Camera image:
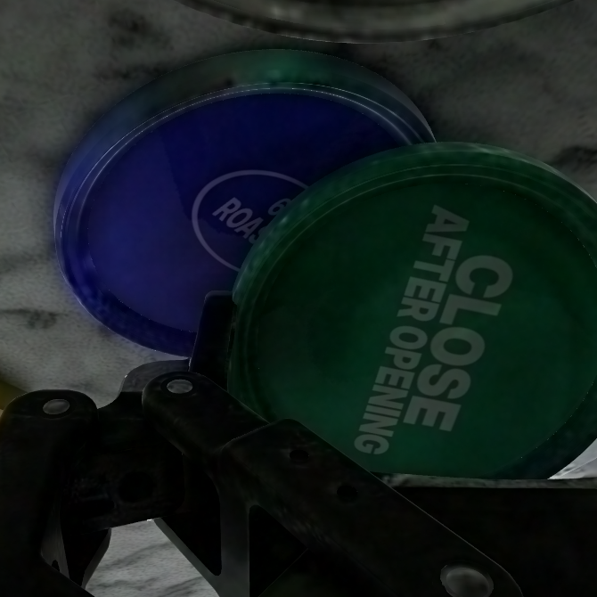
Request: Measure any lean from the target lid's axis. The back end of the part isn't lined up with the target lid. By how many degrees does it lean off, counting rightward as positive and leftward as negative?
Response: -4°
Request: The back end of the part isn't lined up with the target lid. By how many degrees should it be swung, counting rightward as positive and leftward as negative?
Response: +4°
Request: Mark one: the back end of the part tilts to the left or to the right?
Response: left
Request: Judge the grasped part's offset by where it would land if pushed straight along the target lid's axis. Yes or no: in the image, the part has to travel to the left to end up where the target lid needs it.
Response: Yes
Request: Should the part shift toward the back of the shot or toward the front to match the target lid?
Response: Toward the front
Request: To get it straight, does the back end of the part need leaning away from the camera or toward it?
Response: Away from the camera
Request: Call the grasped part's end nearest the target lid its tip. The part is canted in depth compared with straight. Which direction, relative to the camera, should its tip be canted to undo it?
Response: Toward the camera
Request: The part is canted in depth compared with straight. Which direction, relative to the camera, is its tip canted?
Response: Away from the camera
